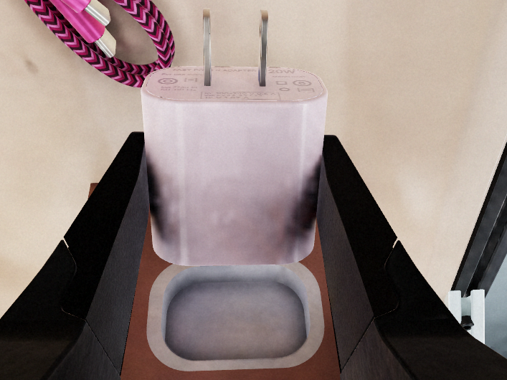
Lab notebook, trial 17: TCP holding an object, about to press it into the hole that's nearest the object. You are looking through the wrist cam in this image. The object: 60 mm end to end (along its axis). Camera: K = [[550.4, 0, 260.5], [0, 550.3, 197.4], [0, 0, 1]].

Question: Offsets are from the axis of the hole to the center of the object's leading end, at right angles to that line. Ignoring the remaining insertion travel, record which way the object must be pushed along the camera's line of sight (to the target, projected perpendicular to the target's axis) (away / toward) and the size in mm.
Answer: Toward, 2.1 mm
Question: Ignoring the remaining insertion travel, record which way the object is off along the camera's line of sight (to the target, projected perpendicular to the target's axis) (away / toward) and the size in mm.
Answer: Away, 2.1 mm
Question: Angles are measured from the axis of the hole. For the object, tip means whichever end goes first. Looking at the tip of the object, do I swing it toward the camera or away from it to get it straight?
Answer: Away
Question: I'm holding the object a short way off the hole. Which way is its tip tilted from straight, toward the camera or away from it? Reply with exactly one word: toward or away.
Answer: toward
